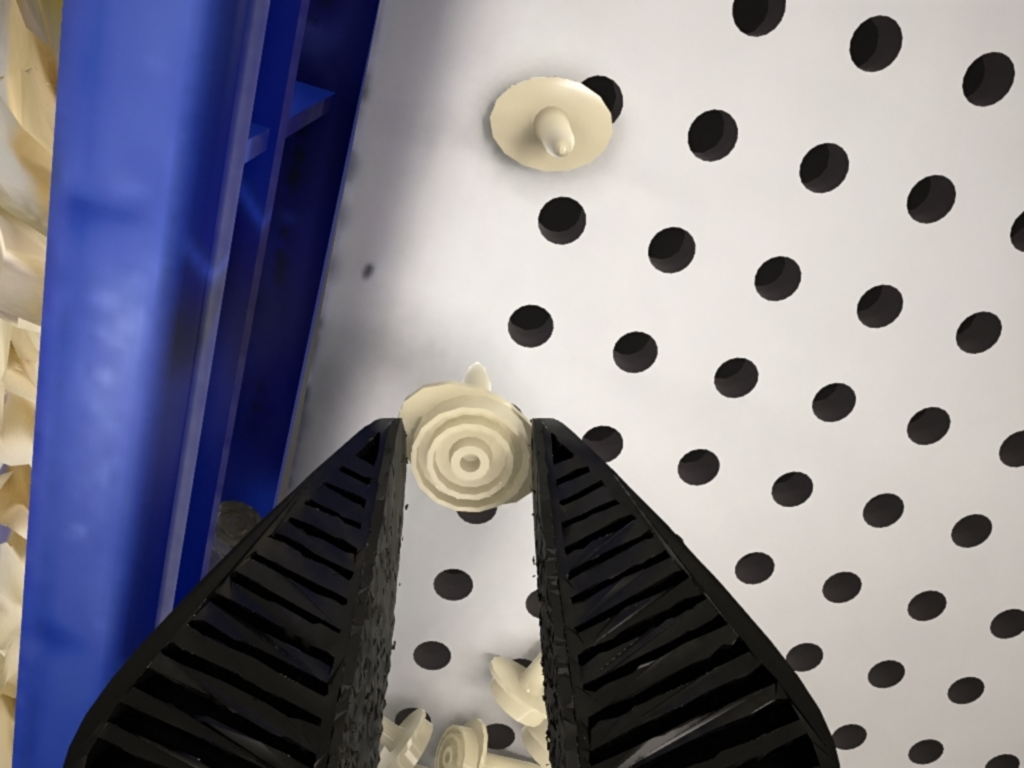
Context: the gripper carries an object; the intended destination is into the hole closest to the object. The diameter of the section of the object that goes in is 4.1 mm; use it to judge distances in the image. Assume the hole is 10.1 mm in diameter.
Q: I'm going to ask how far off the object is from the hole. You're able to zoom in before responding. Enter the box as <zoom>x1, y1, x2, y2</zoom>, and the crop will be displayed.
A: <zoom>350, 200, 640, 490</zoom>
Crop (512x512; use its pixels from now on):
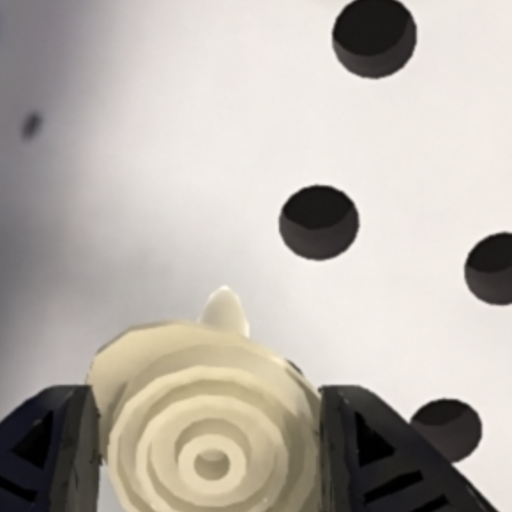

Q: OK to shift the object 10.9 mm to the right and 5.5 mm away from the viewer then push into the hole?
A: Yes. It's already straight, so go ahead.

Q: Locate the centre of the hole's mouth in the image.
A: (319, 223)

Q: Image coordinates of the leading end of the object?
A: (225, 285)

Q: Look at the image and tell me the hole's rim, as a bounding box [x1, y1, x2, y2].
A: [278, 184, 359, 261]

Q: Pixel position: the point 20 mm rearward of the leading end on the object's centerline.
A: (219, 366)

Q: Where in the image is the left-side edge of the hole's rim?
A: (278, 224)

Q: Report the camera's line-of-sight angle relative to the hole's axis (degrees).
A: 21°

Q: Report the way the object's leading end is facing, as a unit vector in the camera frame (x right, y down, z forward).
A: [-0.01, -0.40, 0.92]

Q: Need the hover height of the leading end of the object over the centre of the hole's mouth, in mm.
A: 32.0 mm

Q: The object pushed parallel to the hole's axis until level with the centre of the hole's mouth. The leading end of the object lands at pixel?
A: (230, 184)

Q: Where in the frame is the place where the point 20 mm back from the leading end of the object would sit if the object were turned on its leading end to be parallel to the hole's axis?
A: (220, 370)

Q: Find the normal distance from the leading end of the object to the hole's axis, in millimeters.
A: 12.2 mm

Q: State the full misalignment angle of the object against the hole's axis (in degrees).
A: 1°
